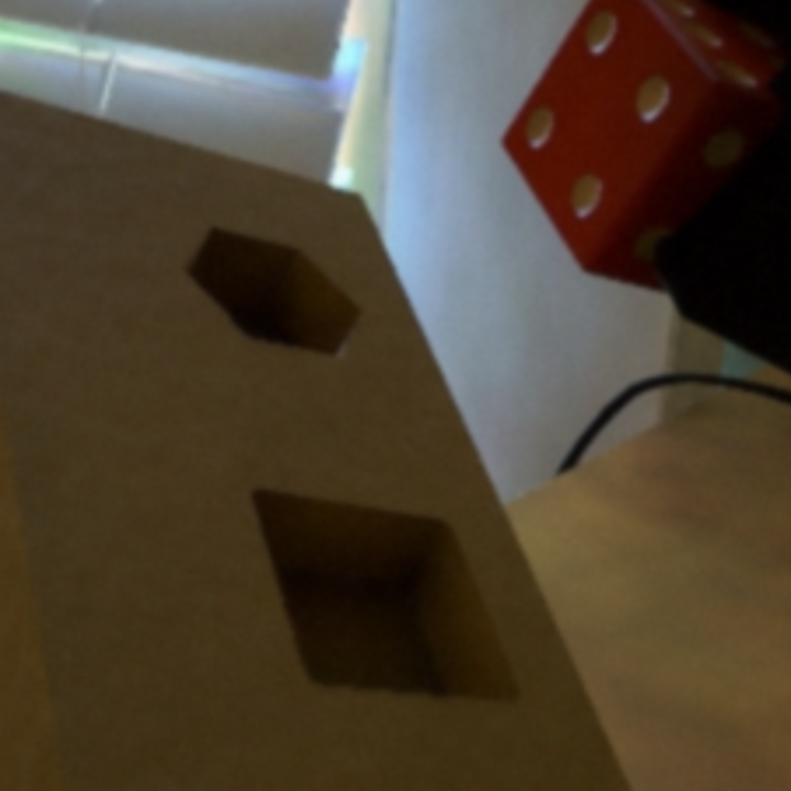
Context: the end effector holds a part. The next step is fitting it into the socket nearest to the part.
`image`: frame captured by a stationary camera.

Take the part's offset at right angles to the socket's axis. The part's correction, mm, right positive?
1 mm
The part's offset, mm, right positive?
-1 mm
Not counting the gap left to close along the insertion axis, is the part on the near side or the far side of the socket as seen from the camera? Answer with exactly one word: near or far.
near
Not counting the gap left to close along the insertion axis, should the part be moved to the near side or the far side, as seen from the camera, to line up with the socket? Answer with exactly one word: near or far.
far
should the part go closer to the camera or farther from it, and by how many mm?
farther from the camera, 3 mm
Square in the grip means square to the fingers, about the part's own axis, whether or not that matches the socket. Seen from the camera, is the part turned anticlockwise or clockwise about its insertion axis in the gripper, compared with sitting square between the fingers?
Anticlockwise
